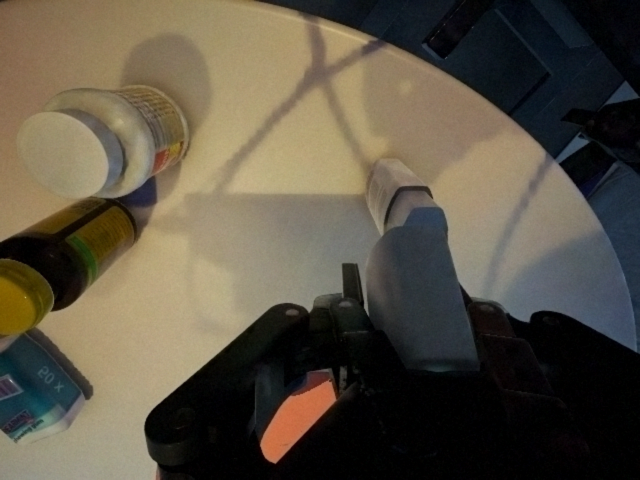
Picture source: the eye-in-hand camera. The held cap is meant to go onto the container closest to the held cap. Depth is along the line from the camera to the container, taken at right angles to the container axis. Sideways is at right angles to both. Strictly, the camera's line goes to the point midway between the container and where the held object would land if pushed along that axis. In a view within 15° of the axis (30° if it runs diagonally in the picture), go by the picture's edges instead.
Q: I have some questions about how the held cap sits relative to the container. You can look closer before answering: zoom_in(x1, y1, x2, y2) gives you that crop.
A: zoom_in(190, 50, 580, 440)
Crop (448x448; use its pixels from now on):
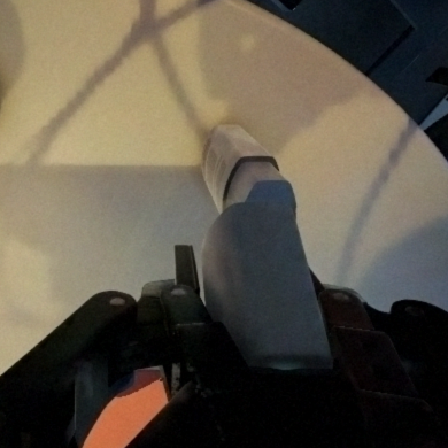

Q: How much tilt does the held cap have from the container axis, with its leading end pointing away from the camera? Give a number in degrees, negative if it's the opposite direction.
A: -24

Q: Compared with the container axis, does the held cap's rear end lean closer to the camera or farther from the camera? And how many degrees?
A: farther, 24°

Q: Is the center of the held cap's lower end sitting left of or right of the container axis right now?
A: left

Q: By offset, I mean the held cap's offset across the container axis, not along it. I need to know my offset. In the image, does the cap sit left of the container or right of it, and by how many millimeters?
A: Left of it, 10.2 mm

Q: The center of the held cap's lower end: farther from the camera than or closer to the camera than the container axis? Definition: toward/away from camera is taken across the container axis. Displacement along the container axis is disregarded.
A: closer

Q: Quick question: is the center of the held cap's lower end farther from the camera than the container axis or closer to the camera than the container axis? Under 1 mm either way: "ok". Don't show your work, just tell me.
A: closer

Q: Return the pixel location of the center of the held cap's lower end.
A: (246, 245)

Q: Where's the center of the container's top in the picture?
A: (266, 224)

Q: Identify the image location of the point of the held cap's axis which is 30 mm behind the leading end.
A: (262, 335)

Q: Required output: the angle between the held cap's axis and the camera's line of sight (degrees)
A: 58°

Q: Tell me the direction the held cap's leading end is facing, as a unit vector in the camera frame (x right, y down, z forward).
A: [-0.01, -0.80, 0.60]

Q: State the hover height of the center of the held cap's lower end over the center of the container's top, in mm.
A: 42.1 mm

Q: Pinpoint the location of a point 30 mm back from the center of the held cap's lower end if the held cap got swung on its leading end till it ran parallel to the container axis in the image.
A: (273, 301)

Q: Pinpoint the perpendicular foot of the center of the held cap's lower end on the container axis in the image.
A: (301, 278)

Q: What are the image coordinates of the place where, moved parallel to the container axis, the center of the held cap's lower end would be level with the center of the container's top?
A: (223, 197)

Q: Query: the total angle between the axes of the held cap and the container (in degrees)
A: 28°
